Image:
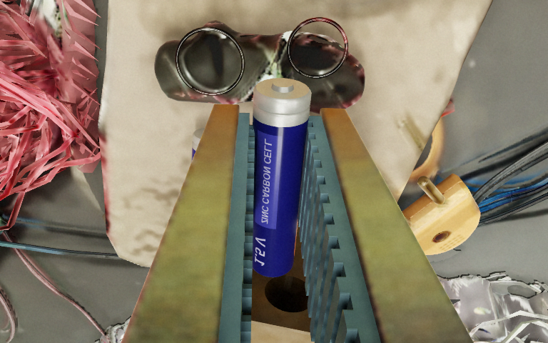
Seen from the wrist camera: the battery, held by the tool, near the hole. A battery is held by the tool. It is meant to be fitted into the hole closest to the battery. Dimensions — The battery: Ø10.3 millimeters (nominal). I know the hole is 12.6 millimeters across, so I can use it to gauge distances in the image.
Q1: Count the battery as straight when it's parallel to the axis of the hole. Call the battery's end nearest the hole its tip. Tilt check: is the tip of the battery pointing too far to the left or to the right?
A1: right
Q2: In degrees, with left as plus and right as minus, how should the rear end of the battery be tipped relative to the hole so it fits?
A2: -4°
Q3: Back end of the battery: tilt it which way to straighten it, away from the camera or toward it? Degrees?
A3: Away from the camera, 7°
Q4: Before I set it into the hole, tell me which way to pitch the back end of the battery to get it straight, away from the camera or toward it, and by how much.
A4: Away from the camera by 7°
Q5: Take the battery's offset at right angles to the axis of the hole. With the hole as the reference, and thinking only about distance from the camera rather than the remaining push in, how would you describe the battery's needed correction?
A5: Further from the camera
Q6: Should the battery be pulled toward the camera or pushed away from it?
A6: pushed
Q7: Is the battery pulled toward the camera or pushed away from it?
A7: pulled
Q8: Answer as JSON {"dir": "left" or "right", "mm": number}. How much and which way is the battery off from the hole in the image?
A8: {"dir": "left", "mm": 5.7}
